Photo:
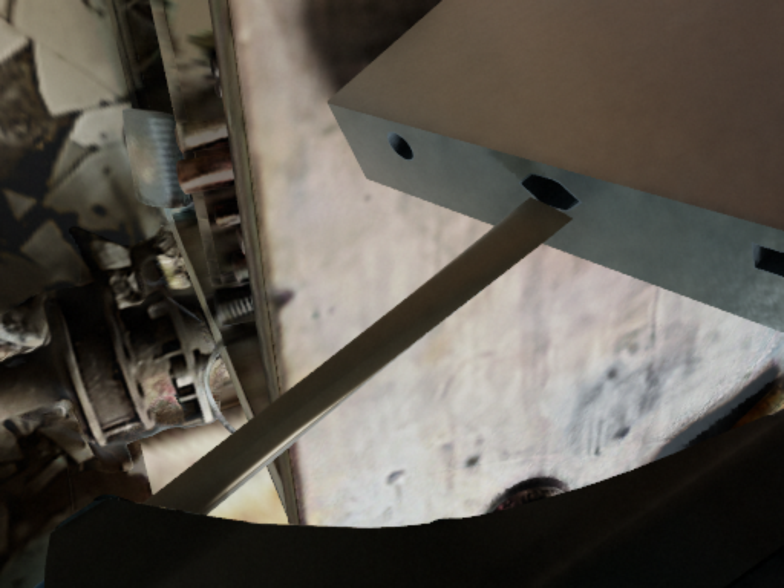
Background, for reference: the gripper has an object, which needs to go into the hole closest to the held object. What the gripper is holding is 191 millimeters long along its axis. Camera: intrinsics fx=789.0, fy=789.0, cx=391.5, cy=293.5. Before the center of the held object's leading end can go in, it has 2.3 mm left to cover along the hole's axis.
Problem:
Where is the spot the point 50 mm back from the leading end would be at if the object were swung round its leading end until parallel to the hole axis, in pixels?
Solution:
(392, 376)
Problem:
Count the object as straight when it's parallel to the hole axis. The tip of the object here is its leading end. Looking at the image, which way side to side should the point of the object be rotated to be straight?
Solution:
Left
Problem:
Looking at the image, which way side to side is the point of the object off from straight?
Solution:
Right
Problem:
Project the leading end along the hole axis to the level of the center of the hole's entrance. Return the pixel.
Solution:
(557, 200)
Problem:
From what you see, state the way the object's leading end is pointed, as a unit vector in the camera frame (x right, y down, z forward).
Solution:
[0.77, -0.60, 0.22]
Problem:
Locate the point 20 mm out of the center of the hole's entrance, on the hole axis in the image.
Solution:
(489, 255)
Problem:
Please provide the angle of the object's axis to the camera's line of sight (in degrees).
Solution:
64°
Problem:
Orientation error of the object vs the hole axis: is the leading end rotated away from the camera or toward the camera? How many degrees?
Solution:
Toward, 4°
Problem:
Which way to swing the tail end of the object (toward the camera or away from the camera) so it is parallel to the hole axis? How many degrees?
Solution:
Toward, 4°
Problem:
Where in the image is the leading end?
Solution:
(551, 207)
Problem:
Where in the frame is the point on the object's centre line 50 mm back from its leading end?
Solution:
(367, 354)
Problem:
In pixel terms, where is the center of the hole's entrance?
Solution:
(549, 192)
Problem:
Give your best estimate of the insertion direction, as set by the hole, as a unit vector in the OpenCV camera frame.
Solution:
[0.67, -0.68, 0.30]
